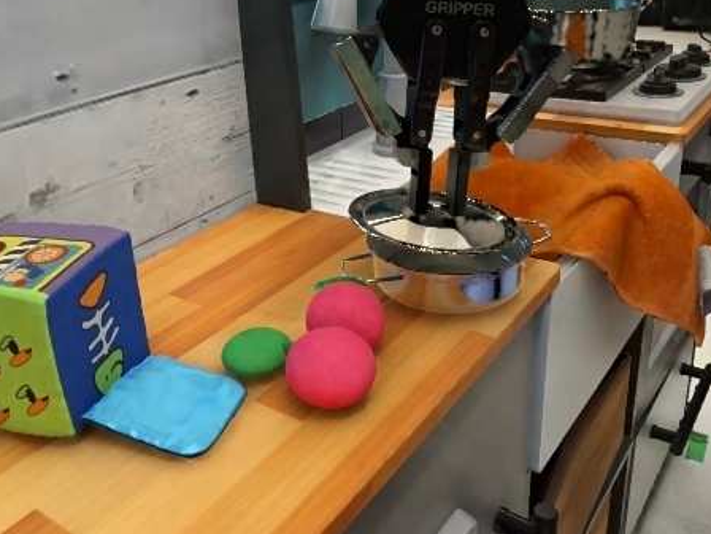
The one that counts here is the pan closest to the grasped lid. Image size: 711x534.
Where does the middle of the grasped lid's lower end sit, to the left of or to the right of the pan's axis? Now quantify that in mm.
left, 9.3 mm

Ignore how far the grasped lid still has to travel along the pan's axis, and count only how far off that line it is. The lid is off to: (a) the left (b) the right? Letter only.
a

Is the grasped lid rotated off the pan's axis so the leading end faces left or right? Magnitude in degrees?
left, 7°

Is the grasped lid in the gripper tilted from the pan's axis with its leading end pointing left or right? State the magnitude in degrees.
left, 7°

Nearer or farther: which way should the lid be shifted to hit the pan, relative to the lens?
Farther

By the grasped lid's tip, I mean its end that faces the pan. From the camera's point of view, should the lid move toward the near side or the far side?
Toward the far side.
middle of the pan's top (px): (447, 238)
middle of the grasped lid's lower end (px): (432, 221)
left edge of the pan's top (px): (366, 236)
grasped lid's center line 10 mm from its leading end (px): (434, 205)
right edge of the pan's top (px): (533, 239)
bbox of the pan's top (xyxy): [366, 207, 533, 274]
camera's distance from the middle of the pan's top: 48.7 cm
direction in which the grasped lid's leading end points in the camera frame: [-0.06, 0.93, 0.36]
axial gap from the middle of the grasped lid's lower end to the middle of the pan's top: 17.9 mm
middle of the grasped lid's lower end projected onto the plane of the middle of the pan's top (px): (432, 249)
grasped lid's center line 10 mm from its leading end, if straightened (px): (432, 205)
